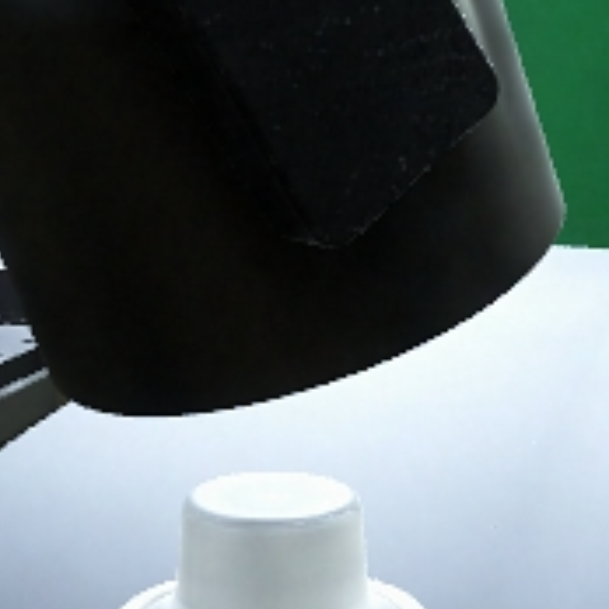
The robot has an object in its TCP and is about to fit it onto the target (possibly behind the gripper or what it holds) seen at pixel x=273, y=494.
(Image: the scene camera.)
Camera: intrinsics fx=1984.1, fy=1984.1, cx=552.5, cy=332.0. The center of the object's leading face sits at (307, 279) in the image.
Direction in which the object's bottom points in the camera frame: [0.27, 0.87, 0.41]
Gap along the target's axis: 22 mm
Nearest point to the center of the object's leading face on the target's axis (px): (274, 279)
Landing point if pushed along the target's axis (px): (305, 493)

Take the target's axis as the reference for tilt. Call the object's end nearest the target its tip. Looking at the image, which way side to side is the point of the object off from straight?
Right

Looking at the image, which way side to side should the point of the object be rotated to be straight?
Left

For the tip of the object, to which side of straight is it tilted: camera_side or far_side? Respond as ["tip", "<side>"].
["tip", "far_side"]

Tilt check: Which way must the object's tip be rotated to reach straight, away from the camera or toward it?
The tip must be rotated 11° toward the camera.
